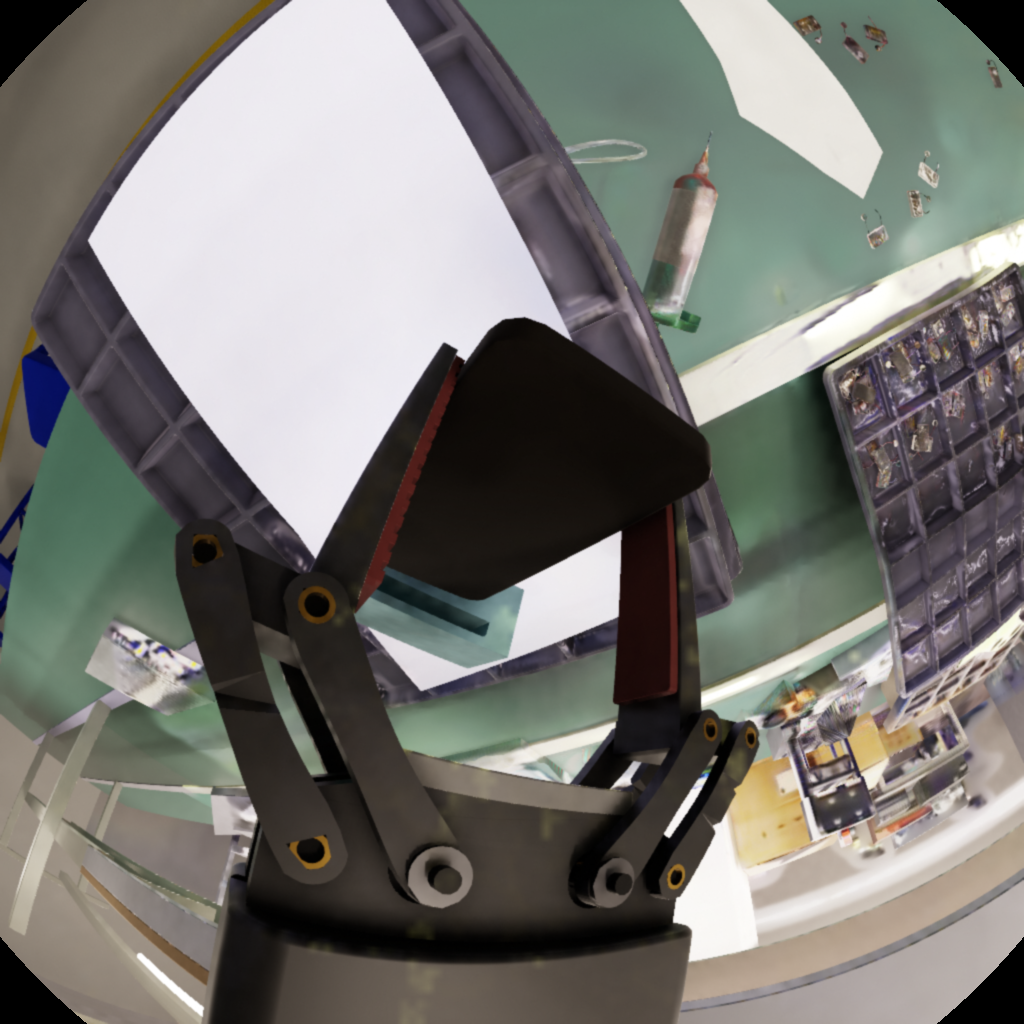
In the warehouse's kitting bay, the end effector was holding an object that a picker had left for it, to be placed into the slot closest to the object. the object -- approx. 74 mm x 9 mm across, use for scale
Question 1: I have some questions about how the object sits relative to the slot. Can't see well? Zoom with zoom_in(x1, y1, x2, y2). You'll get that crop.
zoom_in(220, 190, 670, 640)
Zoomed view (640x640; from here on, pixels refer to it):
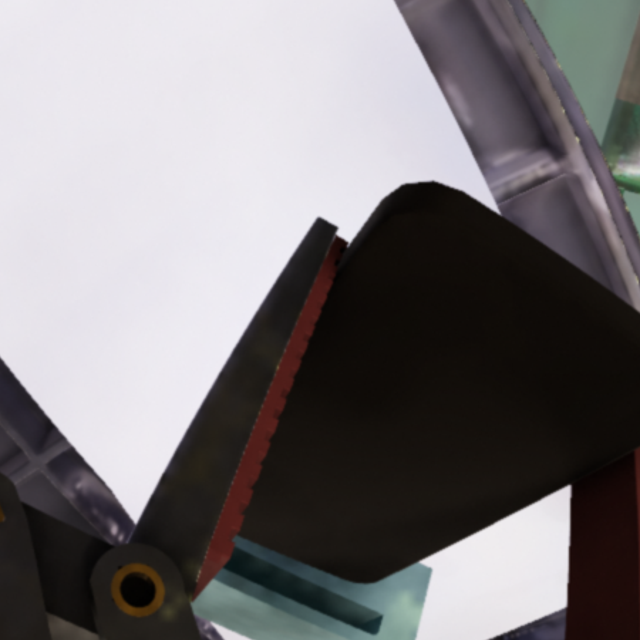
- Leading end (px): (278, 542)
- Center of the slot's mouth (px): (295, 588)
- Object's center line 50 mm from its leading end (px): (334, 496)
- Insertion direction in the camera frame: [-0.50, 0.40, 0.76]
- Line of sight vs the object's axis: 25 degrees
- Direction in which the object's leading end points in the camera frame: [-0.50, 0.38, 0.78]
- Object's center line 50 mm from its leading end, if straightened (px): (334, 492)
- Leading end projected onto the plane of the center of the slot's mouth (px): (268, 551)
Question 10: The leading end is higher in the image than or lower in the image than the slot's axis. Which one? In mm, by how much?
Higher, 12.4 mm
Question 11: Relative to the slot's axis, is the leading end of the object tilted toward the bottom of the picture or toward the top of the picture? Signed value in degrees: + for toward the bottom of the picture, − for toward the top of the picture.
-1
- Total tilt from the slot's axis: 1 degree
